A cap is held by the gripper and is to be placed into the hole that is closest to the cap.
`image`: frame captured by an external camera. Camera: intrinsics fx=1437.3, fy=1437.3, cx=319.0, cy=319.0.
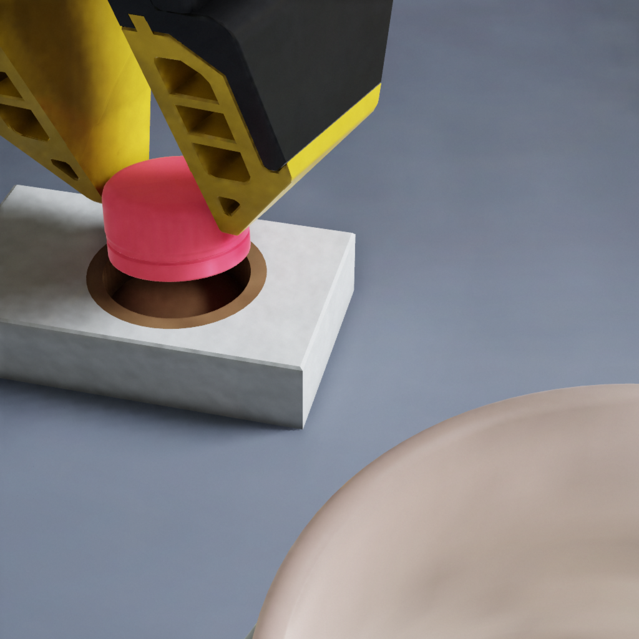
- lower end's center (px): (179, 250)
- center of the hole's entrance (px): (176, 272)
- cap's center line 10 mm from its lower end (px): (176, 208)
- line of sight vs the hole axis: 53°
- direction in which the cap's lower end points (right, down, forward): [0.03, 0.88, 0.48]
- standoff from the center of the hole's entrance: 2.8 mm
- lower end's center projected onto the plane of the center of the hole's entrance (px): (180, 260)
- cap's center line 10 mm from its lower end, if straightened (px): (177, 212)
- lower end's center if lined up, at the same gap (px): (176, 261)

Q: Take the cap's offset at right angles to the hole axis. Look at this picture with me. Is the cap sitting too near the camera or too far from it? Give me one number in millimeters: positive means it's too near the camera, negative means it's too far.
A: -4.3 mm

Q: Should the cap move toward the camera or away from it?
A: toward

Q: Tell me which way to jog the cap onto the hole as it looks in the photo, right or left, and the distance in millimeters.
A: Left, 1.0 millimeters

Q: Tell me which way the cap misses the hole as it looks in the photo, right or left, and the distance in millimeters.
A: Right, 1.0 millimeters

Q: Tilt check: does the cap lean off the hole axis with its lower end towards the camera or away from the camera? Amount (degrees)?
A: 10° towards

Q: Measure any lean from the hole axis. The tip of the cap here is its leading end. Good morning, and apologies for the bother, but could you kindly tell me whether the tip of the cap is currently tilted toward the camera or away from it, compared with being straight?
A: Toward
